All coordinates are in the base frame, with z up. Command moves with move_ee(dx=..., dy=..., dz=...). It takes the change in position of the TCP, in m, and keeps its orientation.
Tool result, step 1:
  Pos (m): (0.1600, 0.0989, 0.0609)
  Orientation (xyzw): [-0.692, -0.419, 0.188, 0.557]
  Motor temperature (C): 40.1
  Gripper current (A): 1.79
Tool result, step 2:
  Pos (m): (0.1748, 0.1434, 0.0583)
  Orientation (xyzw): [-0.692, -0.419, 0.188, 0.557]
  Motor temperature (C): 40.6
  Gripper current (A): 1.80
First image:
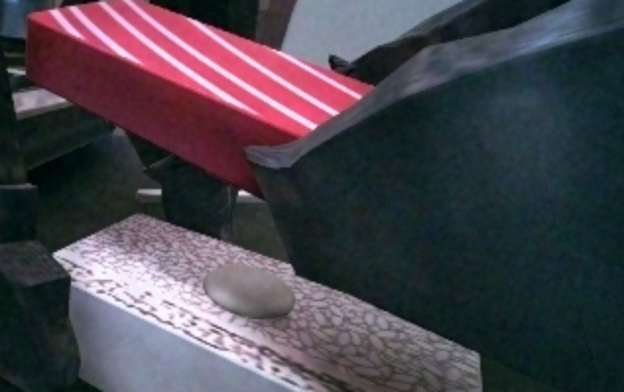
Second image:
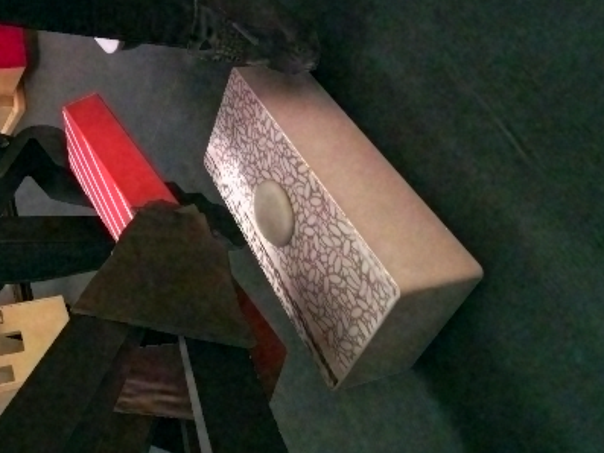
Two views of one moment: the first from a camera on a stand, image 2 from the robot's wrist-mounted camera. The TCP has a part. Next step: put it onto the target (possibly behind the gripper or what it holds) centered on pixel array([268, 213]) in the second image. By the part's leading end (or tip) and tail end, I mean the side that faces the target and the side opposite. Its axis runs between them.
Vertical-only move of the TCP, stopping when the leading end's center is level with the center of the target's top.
move_ee(dx=0.0000, dy=0.0000, dz=-0.0230)
